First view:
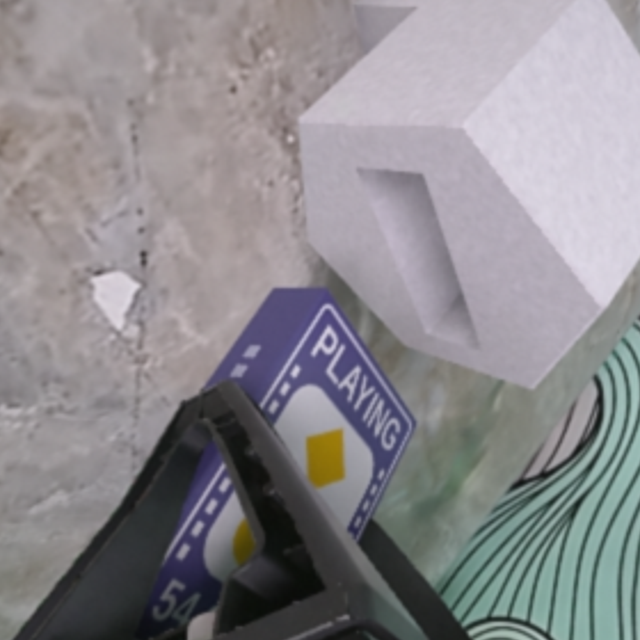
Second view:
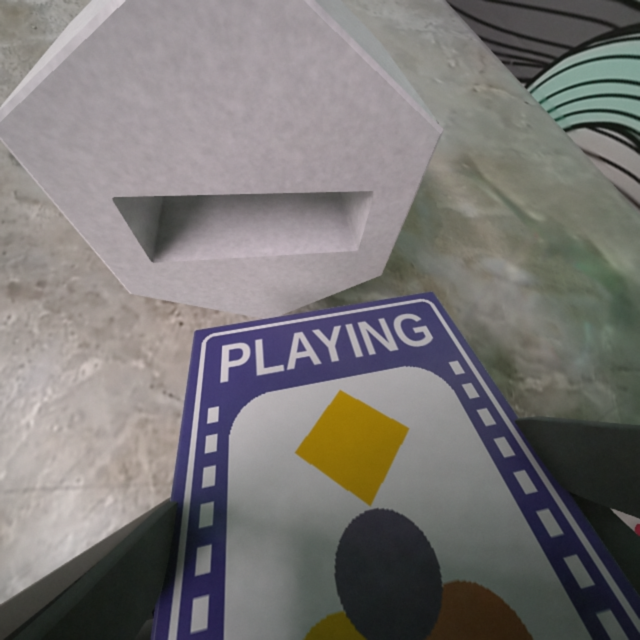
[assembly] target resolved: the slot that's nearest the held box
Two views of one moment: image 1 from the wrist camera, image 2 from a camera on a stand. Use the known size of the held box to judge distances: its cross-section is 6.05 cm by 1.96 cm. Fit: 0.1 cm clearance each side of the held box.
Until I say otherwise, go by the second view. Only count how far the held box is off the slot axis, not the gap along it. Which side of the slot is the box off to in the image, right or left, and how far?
Right, 13.2 mm
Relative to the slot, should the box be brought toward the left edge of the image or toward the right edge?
It should be brought toward the left edge.
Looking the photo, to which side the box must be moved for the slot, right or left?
Left
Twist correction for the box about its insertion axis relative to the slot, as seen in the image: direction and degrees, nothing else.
clockwise 5.2°
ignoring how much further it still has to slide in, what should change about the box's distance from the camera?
make it closer
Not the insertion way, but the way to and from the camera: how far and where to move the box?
13.6 mm closer to the camera
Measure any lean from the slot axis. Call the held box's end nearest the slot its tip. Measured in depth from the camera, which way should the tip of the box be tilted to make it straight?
Toward the camera
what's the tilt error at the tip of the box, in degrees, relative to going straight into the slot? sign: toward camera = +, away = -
-11.7°
